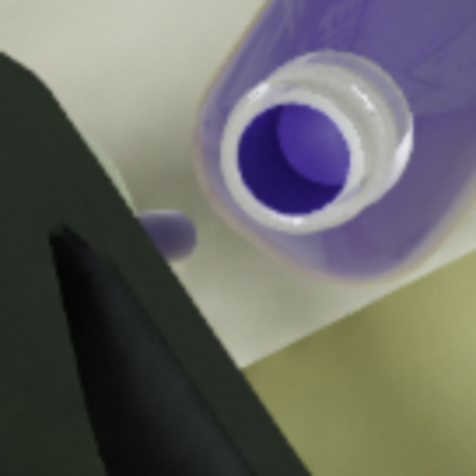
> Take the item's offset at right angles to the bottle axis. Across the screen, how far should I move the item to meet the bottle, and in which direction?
3.9 mm to the right

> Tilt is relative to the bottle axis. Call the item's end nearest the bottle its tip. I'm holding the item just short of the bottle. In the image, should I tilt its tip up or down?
Up

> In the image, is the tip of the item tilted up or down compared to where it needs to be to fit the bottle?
down

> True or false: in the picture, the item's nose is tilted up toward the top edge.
False

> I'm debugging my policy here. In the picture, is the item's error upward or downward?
Downward

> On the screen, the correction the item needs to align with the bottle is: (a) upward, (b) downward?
(a) upward

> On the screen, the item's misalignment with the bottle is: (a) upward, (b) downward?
(b) downward
